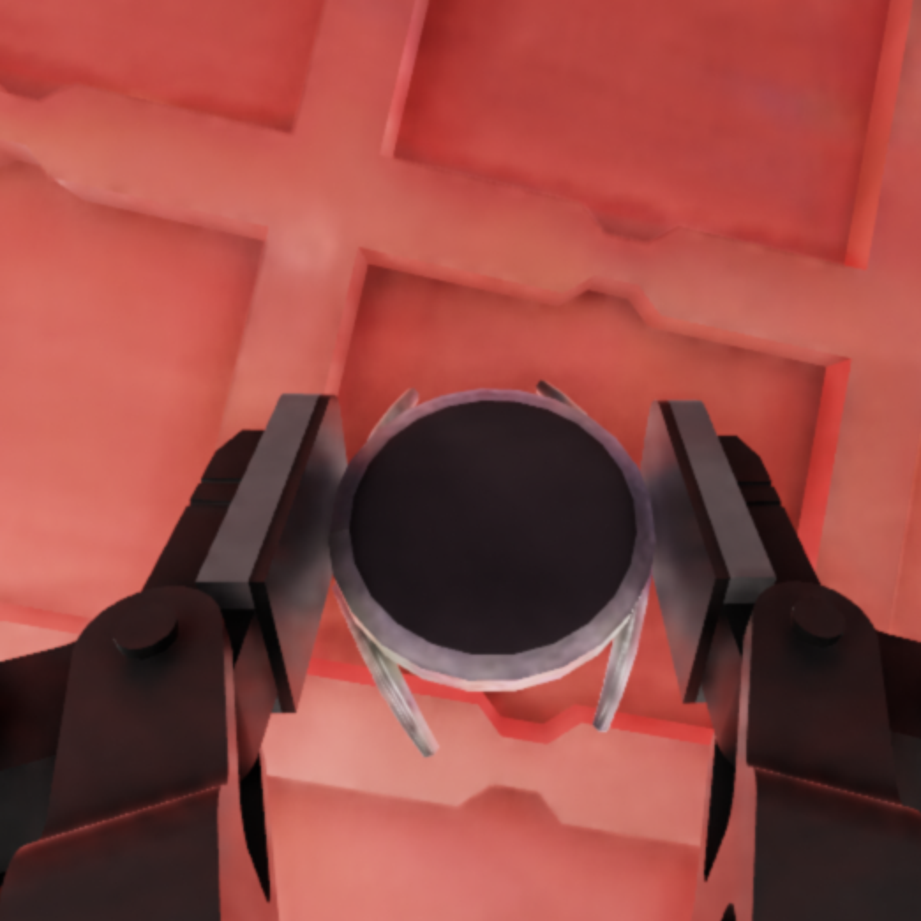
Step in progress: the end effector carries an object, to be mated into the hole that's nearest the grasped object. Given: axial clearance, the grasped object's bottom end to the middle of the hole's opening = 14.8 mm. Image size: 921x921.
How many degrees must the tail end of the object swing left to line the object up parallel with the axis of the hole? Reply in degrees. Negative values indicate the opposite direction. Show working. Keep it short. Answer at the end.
Leading end at [494, 546]
10 mm back along its center line: [496, 515]
If it were straight, that would be at [494, 553]
The difference has a component of 1.1 px right
At about 7.15 px/mm, that's 1.1 / 7.15 = 0.2 mm
Its tail end leans asin(0.2 / 10) = 1° that way, so its leading end points left
=> 1

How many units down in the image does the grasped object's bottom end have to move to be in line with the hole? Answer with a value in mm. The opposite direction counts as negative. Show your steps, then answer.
Leading end at [494, 546], hole at [571, 503]
Gap along the axis ≈ 14.8 mm
Pushed straight in, it lands at [494, 538]
Its miss has a component of 34.6 px down in the image
Scale that way ≈ 5.79 px/mm
Offset = 34.6 / 5.79 = 6.0 mm
=> -6.0

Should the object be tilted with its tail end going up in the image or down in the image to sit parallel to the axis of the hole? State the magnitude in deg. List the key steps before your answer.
Leading end at [494, 546]
10 mm back along its center line: [496, 515]
If it were straight, that would be at [494, 553]
The difference has a component of 36.9 px up in the image
At about 7.17 px/mm, that's 36.9 / 7.17 = 5.1 mm
Its tail end leans asin(5.1 / 10) = 31° that way, so its leading end points down in the image
=> 31° down

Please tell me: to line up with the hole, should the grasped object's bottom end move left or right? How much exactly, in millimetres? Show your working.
Leading end at [494, 546], hole at [571, 503]
Gap along the axis ≈ 14.8 mm
Pushed straight in, it lands at [494, 538]
Its miss has a component of 77.4 px left
Scale that way ≈ 5.76 px/mm
Offset = 77.4 / 5.76 = 13.4 mm
=> 13.4 mm right
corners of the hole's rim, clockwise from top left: [362, 221], [857, 335], [780, 784], [252, 691]
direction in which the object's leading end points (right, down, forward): [-0.10, 0.57, 0.82]
